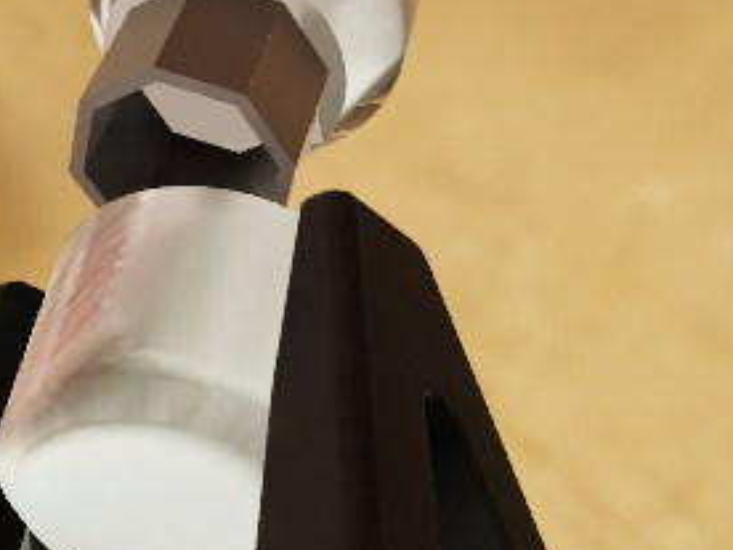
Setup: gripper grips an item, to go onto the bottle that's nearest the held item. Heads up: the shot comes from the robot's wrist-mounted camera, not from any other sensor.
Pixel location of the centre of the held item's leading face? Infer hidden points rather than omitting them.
(222, 309)

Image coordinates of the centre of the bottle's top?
(179, 169)

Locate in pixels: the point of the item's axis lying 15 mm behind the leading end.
(180, 457)

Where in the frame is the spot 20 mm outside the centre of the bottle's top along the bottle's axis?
(116, 313)

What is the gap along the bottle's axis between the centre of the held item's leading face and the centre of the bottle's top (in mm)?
20

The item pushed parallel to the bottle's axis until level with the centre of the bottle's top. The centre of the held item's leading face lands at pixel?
(274, 166)

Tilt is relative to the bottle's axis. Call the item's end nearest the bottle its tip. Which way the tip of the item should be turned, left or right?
It should be turned to the right.

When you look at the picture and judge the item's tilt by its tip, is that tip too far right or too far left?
The tip is too far left.

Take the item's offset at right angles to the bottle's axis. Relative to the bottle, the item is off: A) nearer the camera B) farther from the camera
A

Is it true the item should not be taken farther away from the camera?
No

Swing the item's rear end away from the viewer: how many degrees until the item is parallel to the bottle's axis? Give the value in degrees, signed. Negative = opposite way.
-5

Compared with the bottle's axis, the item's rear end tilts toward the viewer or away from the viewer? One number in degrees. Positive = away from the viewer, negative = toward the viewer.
5

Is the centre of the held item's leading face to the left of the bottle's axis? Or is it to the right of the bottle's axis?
Right

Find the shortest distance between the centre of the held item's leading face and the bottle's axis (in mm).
9
